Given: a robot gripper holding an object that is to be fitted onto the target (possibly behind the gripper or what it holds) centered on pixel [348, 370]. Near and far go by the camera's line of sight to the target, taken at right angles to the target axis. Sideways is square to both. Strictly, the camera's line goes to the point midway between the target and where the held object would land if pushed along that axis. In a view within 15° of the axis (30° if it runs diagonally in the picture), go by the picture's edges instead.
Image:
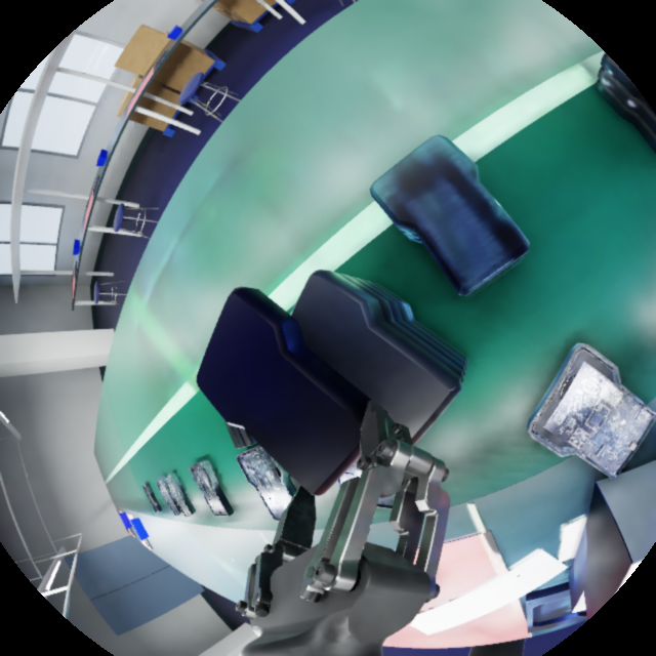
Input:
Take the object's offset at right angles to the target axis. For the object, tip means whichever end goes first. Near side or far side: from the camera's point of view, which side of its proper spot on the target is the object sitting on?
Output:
Far side
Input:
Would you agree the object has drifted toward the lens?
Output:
No
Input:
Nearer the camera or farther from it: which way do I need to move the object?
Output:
Nearer the camera.
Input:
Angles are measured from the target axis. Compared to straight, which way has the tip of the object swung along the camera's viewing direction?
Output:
Away from the camera
